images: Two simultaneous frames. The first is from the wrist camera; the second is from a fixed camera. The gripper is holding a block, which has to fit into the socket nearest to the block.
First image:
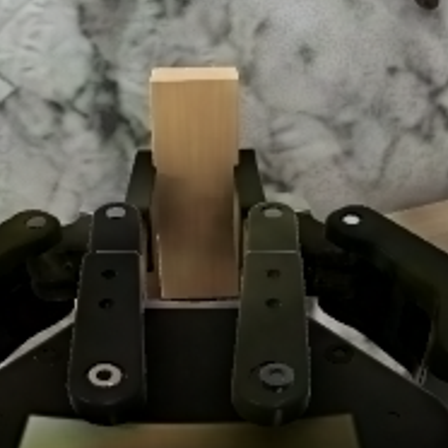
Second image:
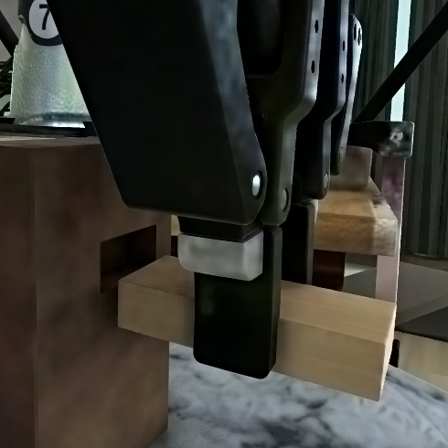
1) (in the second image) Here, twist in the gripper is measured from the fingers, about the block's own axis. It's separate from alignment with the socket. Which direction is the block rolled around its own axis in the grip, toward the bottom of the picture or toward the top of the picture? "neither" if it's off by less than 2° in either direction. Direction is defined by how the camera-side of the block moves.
neither

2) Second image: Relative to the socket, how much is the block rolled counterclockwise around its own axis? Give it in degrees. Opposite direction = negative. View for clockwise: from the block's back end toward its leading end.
1

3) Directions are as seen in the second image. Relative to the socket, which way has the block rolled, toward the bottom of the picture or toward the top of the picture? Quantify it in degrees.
1° down

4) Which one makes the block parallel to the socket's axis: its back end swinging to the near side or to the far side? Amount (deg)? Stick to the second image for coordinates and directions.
4° to the near side

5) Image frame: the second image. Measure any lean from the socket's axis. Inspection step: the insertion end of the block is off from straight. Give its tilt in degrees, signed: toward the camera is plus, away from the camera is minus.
4°

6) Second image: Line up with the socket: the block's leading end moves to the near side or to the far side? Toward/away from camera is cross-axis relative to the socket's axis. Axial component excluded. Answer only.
near side

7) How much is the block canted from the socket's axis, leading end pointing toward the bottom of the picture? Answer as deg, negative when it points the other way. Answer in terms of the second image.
0

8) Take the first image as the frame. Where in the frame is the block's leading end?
(199, 286)

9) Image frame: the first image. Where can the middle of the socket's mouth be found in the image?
(197, 315)

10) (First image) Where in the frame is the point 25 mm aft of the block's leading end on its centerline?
(198, 224)

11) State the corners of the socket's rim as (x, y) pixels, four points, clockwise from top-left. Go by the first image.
(159, 298), (236, 301), (238, 331), (156, 329)

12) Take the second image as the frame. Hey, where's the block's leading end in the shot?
(143, 288)

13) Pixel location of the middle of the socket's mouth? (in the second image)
(130, 256)

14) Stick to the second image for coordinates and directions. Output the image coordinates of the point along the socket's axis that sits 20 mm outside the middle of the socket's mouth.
(182, 267)

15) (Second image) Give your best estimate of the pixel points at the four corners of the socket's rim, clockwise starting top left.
(100, 242), (156, 224), (155, 268), (100, 294)

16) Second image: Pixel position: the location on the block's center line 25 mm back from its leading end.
(213, 305)

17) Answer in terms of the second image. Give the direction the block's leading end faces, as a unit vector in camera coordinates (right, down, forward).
[-0.92, -0.11, 0.37]

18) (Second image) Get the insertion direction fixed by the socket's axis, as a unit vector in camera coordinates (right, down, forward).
[-0.90, -0.08, 0.42]

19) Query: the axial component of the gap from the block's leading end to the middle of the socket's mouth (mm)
5.5

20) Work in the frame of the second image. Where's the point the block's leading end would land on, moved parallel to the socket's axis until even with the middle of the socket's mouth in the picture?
(129, 284)

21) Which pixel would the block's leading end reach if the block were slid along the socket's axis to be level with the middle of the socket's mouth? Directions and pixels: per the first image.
(199, 298)
